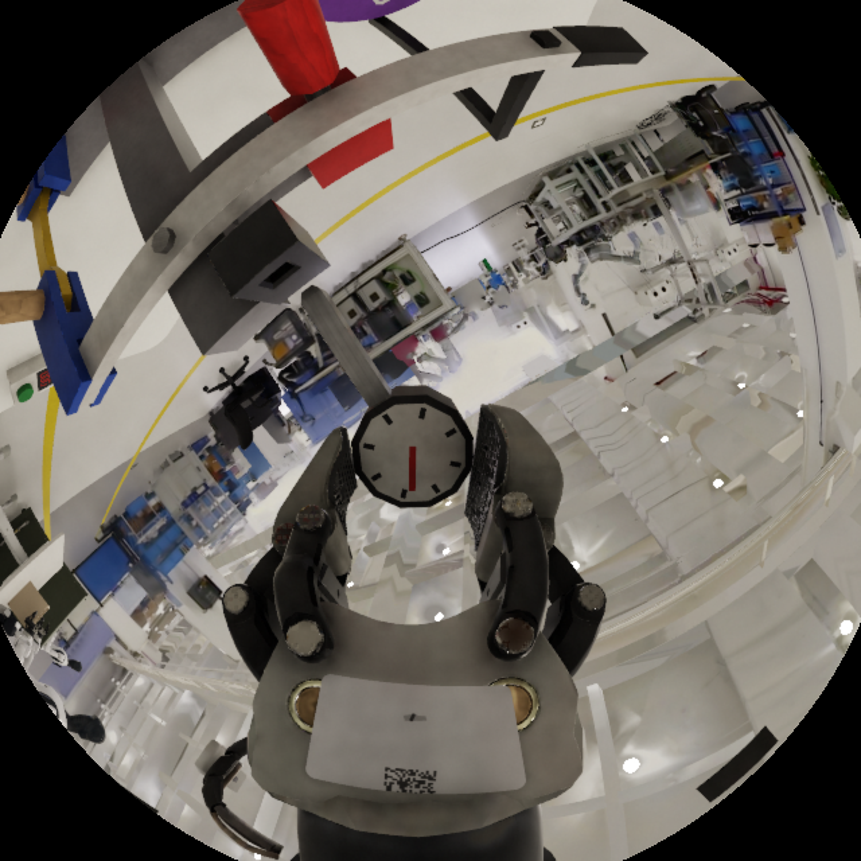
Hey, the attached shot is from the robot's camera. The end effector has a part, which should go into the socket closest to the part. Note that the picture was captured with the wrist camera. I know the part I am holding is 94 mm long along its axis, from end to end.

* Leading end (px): (308, 289)
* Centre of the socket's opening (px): (280, 275)
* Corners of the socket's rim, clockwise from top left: (259, 284), (287, 261), (299, 267), (273, 288)
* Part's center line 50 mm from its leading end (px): (381, 399)
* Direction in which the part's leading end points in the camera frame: [-0.53, -0.80, -0.28]
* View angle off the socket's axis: 68 degrees
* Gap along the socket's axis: 0.008 m
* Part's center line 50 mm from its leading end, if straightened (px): (382, 398)
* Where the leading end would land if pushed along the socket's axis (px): (298, 273)

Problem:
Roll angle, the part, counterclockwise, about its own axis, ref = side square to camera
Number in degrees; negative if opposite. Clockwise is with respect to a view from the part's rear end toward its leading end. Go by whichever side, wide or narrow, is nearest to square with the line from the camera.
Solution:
12

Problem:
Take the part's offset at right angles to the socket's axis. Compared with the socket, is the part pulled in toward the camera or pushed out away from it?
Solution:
Pushed out

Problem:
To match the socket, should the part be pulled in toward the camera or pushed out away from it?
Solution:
Pulled in

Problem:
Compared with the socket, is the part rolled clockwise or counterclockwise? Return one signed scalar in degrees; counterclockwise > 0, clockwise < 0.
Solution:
1

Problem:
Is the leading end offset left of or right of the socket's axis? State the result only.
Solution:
Right
